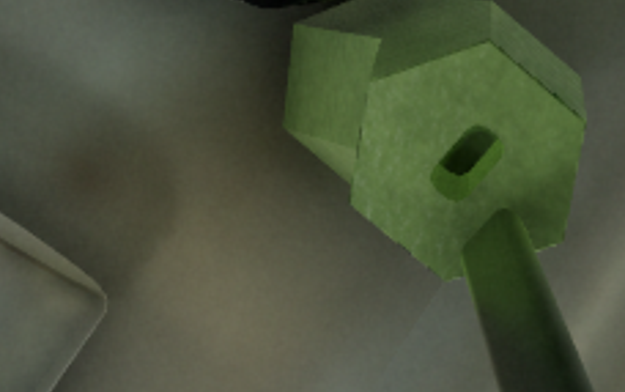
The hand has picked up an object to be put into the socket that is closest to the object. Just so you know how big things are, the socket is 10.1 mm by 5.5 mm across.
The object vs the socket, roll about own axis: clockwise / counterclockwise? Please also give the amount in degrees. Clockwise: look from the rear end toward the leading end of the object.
Clockwise, 2°
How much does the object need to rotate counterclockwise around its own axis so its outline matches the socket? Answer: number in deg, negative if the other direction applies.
+2
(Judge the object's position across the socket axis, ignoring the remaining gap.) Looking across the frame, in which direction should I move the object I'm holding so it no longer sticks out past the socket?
To the left.
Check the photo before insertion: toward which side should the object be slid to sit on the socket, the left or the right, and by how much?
The left, 2.7 mm
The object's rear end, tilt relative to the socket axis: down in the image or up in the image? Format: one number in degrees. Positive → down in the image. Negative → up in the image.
-1
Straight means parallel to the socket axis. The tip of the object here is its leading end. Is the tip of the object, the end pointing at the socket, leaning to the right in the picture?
No
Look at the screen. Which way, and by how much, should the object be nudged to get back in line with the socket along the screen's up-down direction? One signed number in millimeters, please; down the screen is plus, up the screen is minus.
-8.8 mm
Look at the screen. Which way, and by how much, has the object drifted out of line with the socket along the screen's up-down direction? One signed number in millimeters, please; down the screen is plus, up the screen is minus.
+8.8 mm
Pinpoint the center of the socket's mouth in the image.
(467, 163)
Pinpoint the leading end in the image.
(491, 238)
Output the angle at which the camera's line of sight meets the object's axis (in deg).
14°
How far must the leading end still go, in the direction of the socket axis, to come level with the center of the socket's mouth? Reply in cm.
Hard to tell from nearly end-on: about 0.00 to 1.80 cm. A look from the side would settle it.
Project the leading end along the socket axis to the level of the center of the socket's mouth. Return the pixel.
(491, 231)
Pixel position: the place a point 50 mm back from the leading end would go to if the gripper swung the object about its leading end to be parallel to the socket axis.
(485, 358)
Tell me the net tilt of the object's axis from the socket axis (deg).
5°
